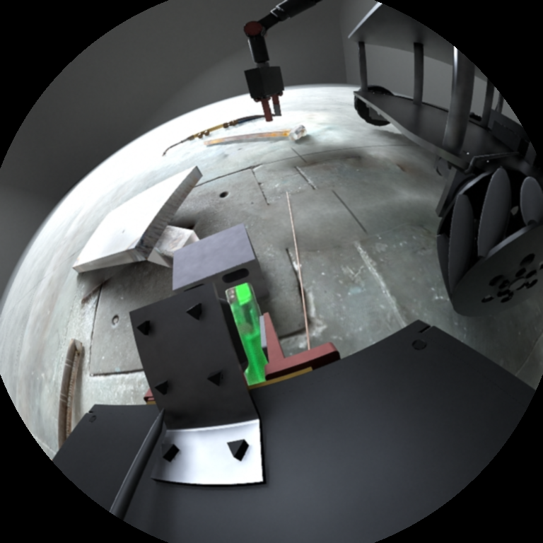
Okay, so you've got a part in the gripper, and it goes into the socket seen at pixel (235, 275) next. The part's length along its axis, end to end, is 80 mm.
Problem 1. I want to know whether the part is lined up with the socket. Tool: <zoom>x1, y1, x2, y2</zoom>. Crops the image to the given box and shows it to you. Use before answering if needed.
<zoom>120, 210, 330, 420</zoom>
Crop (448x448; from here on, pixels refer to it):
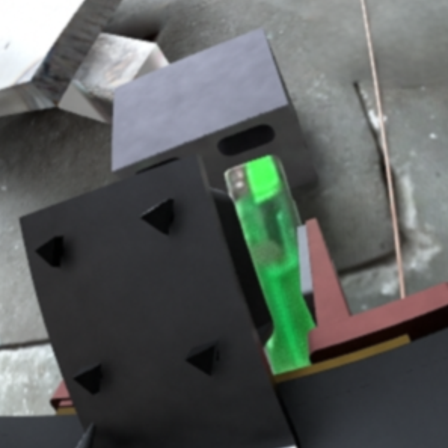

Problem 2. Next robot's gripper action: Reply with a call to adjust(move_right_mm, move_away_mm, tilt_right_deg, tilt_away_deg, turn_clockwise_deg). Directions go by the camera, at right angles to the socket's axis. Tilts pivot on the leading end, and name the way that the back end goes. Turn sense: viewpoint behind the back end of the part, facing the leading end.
adjust(0.0, 15.8, 0, -7, 0)
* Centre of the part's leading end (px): (252,167)
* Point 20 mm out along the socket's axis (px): (255,178)
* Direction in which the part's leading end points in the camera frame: [-0.30, -0.83, 0.48]
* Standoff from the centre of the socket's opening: 25.5 mm
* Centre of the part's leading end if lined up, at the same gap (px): (258,189)
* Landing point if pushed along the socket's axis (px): (240,117)
